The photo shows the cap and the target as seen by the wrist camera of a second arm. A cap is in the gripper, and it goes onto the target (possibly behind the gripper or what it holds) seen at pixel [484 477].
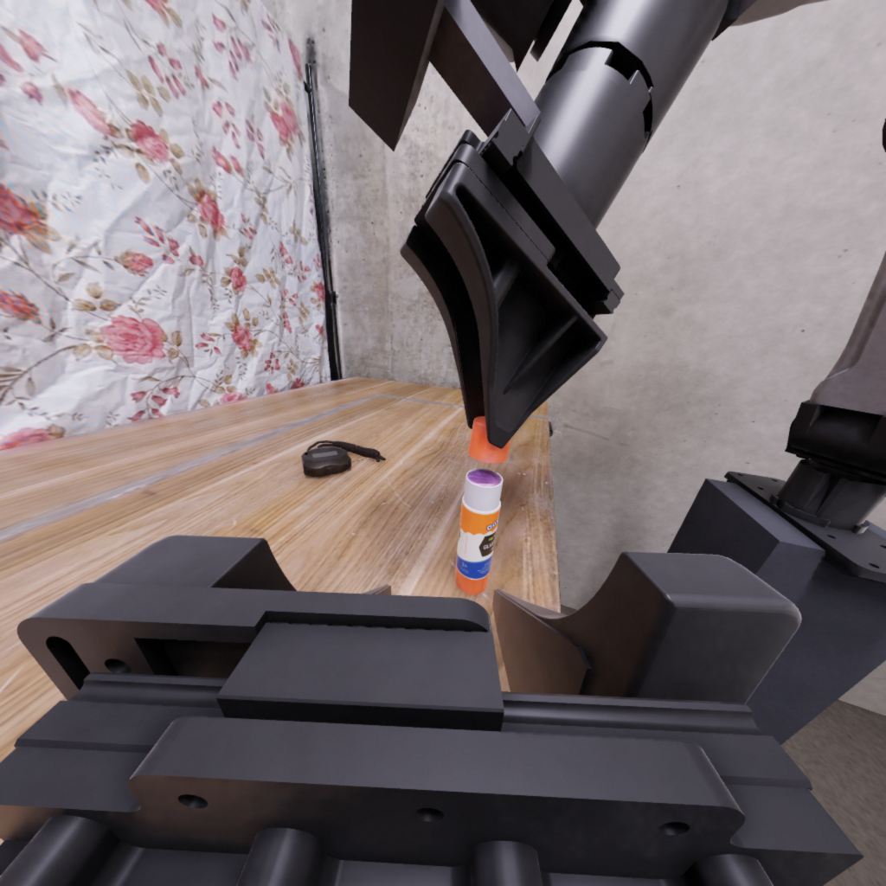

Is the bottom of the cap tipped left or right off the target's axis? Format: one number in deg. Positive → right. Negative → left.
-3
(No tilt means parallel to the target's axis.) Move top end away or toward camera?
toward
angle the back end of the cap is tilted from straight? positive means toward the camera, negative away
-3°
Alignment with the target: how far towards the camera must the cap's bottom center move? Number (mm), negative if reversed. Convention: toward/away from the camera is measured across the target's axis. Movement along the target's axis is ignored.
+14
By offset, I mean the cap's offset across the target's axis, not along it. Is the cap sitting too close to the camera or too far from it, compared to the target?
Too far
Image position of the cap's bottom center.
(487, 455)
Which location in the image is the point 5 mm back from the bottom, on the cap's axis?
(488, 448)
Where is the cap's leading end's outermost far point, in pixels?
(487, 448)
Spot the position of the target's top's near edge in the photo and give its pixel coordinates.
(483, 487)
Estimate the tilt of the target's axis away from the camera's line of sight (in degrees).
60
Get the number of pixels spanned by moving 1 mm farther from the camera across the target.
0.8
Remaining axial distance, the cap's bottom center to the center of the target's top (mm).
10 mm
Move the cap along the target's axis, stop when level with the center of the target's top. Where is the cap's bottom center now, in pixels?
(485, 467)
